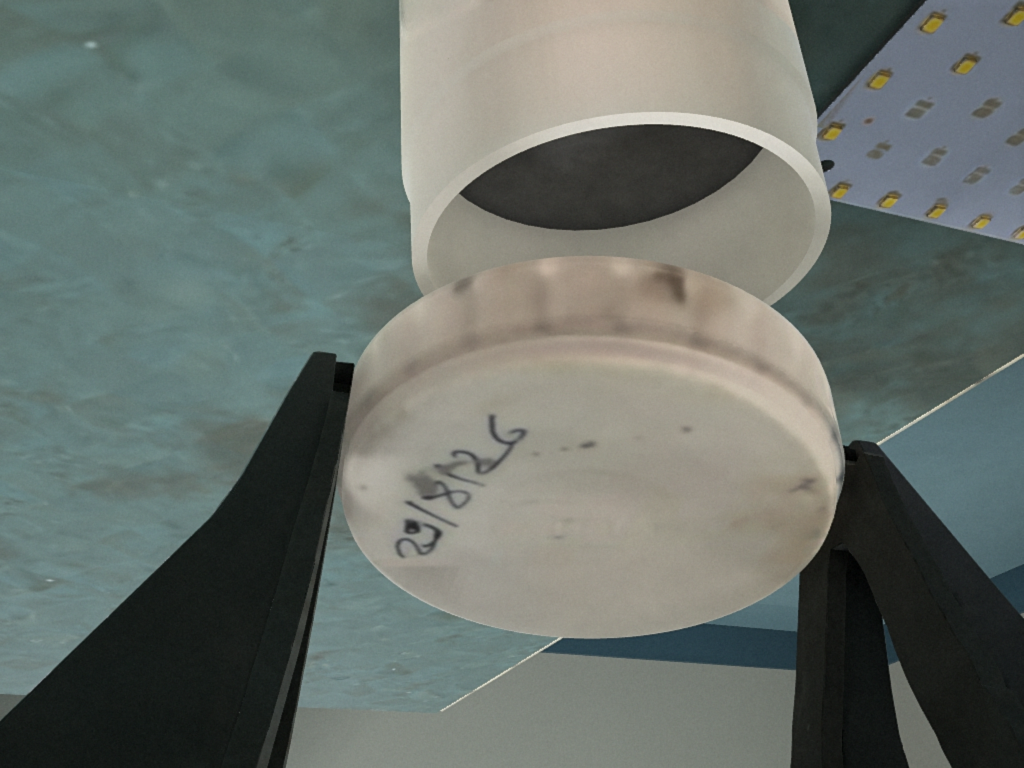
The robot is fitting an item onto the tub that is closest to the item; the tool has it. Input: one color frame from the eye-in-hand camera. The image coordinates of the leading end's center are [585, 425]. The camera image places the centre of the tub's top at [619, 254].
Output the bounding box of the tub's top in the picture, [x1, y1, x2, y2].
[412, 111, 830, 359]

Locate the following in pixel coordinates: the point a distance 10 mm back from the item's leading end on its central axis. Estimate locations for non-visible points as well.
[585, 488]

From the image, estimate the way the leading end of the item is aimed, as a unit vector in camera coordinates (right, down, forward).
[0.04, -0.76, 0.64]

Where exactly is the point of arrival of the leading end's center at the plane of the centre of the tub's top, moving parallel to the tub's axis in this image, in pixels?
[573, 314]

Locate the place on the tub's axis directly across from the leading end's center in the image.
[635, 371]

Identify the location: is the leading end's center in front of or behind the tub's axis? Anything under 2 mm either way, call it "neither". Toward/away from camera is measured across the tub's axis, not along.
behind

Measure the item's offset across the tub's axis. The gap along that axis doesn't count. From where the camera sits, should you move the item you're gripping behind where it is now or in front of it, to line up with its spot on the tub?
In front

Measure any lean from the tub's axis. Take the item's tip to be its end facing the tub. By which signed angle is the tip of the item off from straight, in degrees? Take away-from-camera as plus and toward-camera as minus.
+12°

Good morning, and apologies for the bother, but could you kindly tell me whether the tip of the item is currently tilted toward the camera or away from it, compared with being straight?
Away

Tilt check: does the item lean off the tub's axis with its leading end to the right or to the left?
right

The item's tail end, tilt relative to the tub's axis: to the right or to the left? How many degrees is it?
4° left
